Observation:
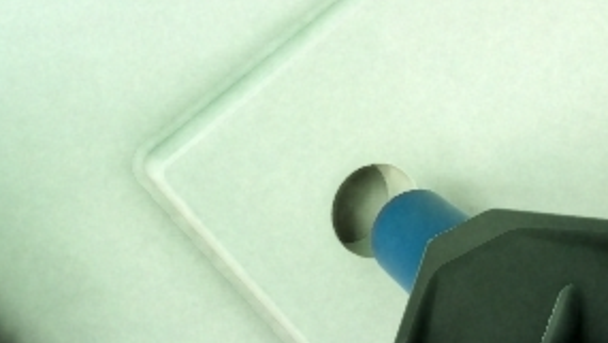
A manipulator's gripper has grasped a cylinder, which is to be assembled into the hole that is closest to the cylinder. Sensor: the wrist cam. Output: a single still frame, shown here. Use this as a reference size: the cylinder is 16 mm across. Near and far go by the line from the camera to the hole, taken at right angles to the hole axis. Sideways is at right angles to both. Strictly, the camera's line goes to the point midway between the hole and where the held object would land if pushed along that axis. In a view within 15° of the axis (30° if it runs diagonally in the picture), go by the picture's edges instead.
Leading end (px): (414, 233)
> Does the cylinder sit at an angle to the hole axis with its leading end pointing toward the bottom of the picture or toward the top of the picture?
Up
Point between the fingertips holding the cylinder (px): (497, 265)
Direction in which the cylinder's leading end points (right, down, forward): [-0.45, -0.19, 0.87]
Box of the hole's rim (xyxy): [332, 164, 419, 257]
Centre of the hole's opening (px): (377, 210)
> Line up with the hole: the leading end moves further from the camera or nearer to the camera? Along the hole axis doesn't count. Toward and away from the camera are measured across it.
Nearer
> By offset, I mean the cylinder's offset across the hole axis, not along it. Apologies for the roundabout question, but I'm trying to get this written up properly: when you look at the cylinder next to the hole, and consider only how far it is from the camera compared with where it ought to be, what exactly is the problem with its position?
It's too far from the camera
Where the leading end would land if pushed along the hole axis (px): (391, 224)
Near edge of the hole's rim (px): (336, 194)
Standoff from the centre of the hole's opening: 0.91 cm
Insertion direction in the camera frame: [-0.52, -0.08, 0.85]
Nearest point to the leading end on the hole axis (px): (399, 219)
